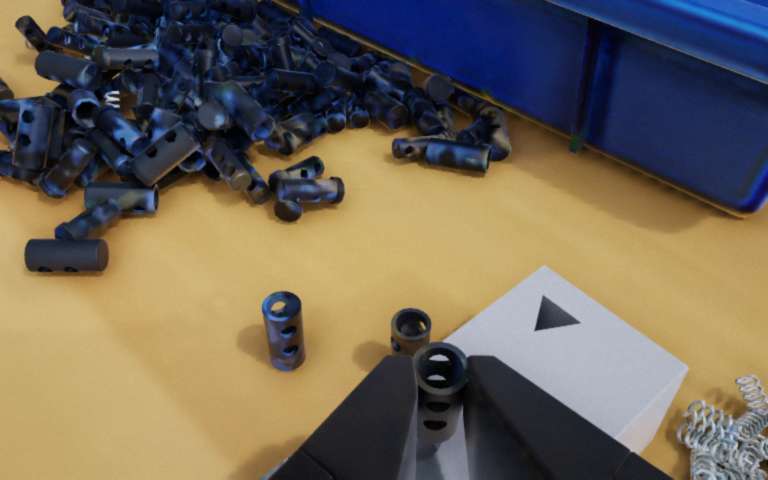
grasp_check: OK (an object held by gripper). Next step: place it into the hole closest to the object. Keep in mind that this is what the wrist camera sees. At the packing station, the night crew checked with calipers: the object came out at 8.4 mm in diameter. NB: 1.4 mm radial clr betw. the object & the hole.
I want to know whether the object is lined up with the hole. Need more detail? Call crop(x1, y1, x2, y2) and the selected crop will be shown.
crop(320, 290, 510, 480)
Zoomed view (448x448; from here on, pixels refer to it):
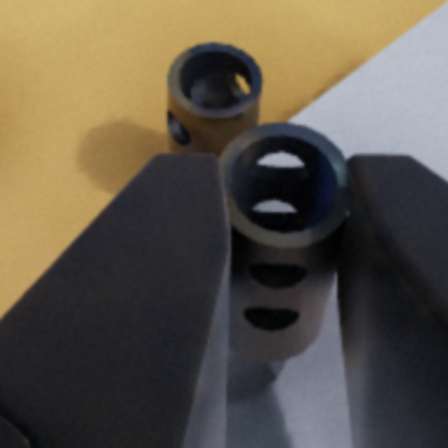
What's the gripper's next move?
Swing the object's upper end 7° farther from the camera, pivoting on its lower end. Shift the object 3.4 mm left and 2.0 mm farther from the camera. Then guide it straight in.
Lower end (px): (265, 305)
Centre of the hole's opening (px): (215, 331)
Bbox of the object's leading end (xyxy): [204, 249, 326, 364]
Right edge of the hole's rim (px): (293, 338)
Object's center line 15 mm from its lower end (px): (280, 205)
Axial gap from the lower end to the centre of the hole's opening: 7.4 mm
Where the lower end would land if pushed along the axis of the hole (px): (260, 360)
